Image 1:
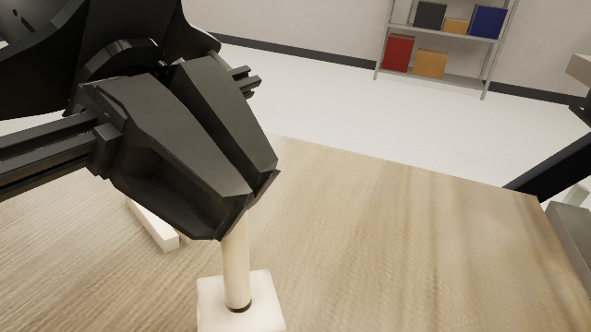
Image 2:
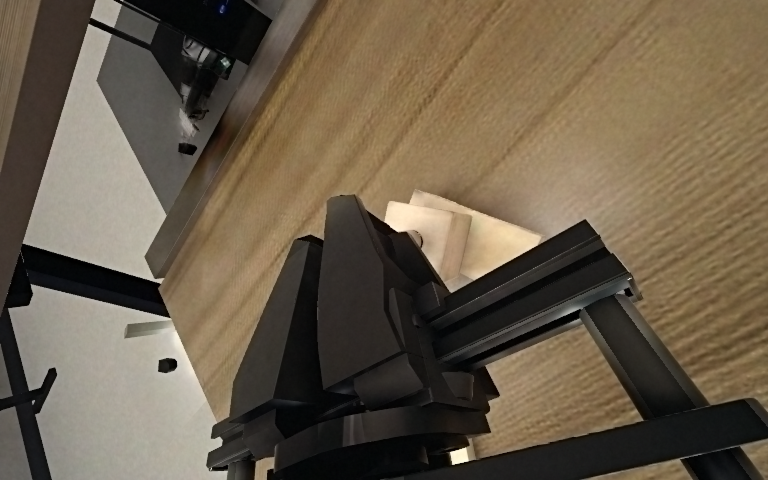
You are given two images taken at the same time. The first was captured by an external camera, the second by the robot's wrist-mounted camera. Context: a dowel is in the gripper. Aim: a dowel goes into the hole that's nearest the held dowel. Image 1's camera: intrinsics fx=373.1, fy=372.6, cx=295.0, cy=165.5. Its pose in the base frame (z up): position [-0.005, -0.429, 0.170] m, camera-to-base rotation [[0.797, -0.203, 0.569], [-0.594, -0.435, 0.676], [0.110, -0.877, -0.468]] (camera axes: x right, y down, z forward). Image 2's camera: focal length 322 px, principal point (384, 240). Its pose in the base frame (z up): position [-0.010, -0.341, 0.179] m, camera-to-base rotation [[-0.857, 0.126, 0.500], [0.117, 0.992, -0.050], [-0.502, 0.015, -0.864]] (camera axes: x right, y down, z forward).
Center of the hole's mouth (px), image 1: (238, 301)
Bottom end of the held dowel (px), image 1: (238, 299)
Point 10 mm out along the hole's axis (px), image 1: (239, 281)
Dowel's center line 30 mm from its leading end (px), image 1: (234, 232)
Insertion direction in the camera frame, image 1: [-0.11, 0.88, 0.47]
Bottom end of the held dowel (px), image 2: (410, 241)
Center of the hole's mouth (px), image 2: (411, 242)
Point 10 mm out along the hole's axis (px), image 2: (400, 242)
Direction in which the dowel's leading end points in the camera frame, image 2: [0.45, -0.08, 0.89]
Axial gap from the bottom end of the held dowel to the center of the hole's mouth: 1.6 mm
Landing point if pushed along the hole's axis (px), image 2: (412, 241)
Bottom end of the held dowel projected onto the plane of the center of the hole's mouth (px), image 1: (237, 302)
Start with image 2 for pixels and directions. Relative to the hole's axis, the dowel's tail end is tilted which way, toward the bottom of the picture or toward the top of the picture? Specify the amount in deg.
Down, 4 deg
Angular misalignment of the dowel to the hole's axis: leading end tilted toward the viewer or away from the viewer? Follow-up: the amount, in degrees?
Away, 3 deg
